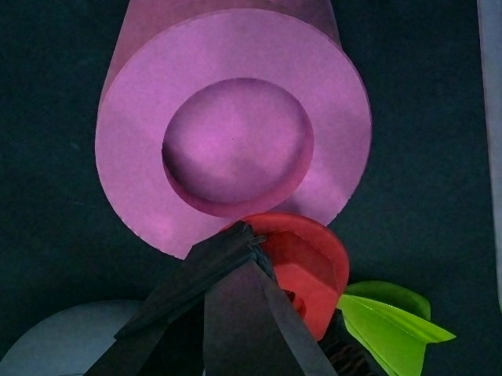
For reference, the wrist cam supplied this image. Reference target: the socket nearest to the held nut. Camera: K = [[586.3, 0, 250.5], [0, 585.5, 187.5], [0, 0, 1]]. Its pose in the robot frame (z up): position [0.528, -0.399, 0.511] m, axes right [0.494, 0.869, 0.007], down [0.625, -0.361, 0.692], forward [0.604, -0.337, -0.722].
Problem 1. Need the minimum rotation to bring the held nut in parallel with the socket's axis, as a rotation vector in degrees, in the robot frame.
[-11, 1, -2]
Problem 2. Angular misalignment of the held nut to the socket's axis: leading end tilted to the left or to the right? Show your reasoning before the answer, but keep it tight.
Leading end at (273, 271)
10 mm back along its center line: (275, 302)
If it were straight, that would be at (283, 298)
The difference has a component of 8.6 px to the left
At about 4.65 px/mm, that's 8.6 / 4.65 = 1.8 mm
Its back end leans asin(1.8 / 10) = 10° that way, so its leading end points to the right
Final answer: right
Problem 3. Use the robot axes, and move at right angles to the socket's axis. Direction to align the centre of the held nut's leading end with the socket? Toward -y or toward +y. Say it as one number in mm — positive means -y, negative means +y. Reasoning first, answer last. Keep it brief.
Move to the right ≈ 2.6 mm, along [0.24, 0.94, -0.25]
Move away from the viewer ≈ -24.2 mm, along [0.96, -0.20, 0.19]
y: 2.6 × 0.94 + -24.2 × -0.2 = 7.3 mm
Final answer: -7.3
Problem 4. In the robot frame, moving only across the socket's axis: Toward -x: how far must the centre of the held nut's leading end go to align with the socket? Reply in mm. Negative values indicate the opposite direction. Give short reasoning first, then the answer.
Move to the right ≈ 2.6 mm, along [0.24, 0.94, -0.25]
Move away from the viewer ≈ -24.2 mm, along [0.96, -0.20, 0.19]
x: 2.6 × 0.24 + -24.2 × 0.96 = -22.6 mm
Final answer: 22.6
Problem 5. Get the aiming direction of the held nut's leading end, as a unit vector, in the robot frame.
[0.15, -0.10, -0.98]
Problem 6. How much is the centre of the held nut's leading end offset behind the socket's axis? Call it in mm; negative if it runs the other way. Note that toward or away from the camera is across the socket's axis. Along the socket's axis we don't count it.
24.2
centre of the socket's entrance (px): (239, 152)
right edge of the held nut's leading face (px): (346, 252)
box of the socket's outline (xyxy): [161, 77, 313, 217]
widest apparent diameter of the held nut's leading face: 151 px
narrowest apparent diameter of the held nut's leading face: 114 px
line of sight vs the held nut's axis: 41 deg
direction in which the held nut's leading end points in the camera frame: [-0.02, -0.55, 0.84]
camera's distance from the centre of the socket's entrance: 13.5 cm
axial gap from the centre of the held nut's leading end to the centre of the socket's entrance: 14.8 mm
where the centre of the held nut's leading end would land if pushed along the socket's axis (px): (260, 236)
